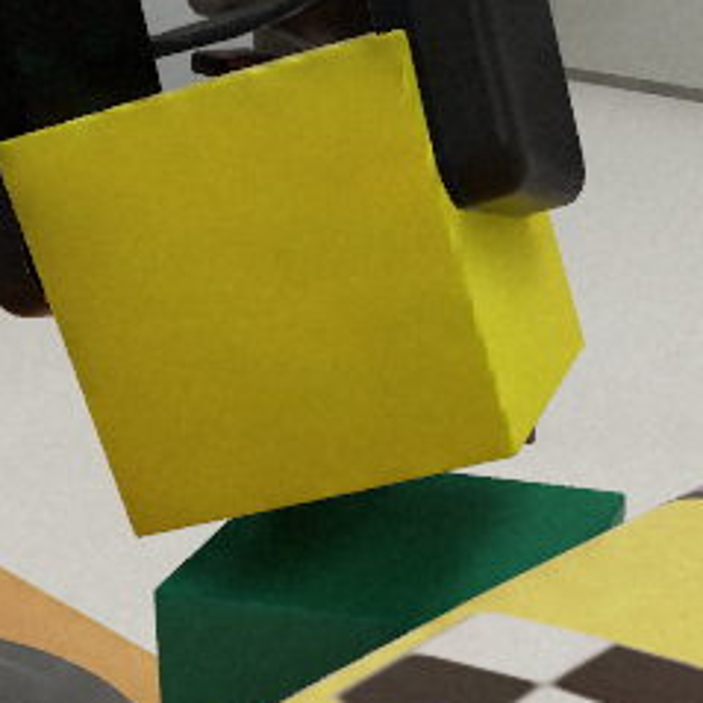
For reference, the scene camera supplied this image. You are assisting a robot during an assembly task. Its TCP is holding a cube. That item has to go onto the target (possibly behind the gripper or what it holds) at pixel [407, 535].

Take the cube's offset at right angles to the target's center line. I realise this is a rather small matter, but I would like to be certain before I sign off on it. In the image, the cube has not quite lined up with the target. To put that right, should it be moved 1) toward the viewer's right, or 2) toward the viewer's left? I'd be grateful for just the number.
1

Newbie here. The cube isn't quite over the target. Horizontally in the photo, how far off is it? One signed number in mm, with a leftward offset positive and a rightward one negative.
+2.3 mm

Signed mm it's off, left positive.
2.3 mm

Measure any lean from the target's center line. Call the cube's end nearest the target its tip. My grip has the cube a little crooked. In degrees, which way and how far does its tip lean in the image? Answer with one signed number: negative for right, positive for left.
-17°

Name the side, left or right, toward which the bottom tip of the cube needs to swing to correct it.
left

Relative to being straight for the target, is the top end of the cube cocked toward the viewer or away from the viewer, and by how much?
Away from the viewer, 6°

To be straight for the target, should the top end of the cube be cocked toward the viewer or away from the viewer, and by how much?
Toward the viewer, 6°

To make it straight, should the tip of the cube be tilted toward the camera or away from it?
The tip should be tilted 6° away from the camera.

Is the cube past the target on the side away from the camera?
Yes

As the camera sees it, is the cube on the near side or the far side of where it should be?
the far side
